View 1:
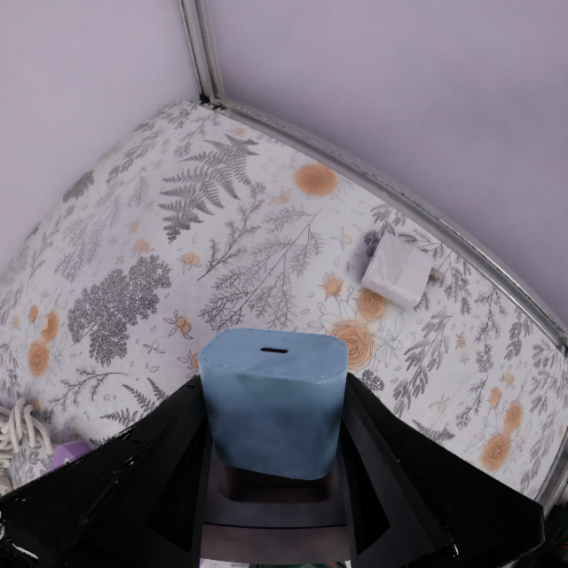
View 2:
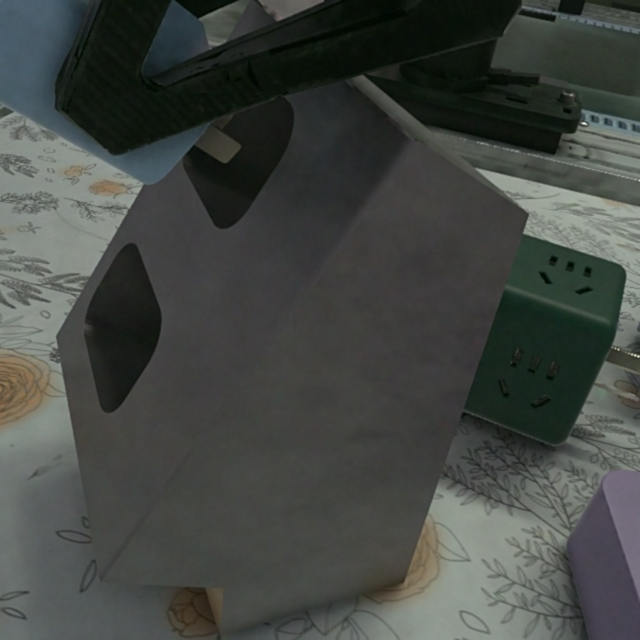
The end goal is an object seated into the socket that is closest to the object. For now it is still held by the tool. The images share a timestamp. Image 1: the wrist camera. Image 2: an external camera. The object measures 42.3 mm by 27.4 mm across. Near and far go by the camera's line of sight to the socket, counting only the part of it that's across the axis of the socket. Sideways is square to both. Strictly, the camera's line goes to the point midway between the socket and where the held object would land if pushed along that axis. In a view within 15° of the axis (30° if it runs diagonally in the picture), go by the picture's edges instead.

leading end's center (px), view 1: (277, 471)
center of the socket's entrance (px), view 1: (277, 472)
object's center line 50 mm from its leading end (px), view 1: (274, 371)
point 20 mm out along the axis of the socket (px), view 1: (276, 437)
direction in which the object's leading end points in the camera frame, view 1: [0.01, 0.97, 0.26]
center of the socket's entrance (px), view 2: (232, 139)
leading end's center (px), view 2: (229, 138)
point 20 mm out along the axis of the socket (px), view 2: (157, 100)
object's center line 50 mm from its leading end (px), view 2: (28, 3)
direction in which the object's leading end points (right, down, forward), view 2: [0.68, 0.35, 0.64]
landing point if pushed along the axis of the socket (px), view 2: (232, 139)
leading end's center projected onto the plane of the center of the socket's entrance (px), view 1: (277, 472)

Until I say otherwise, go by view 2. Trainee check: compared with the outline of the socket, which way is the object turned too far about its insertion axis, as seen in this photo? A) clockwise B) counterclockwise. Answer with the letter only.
A

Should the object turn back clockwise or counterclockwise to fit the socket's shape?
counterclockwise

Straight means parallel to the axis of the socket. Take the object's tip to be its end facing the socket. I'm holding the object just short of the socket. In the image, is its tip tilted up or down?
Down

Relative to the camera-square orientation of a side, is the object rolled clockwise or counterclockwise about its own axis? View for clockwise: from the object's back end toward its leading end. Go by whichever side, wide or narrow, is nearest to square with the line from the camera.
clockwise

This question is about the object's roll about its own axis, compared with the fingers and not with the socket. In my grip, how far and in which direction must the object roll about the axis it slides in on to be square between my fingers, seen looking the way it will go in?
13° counterclockwise

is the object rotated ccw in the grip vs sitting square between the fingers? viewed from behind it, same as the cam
no
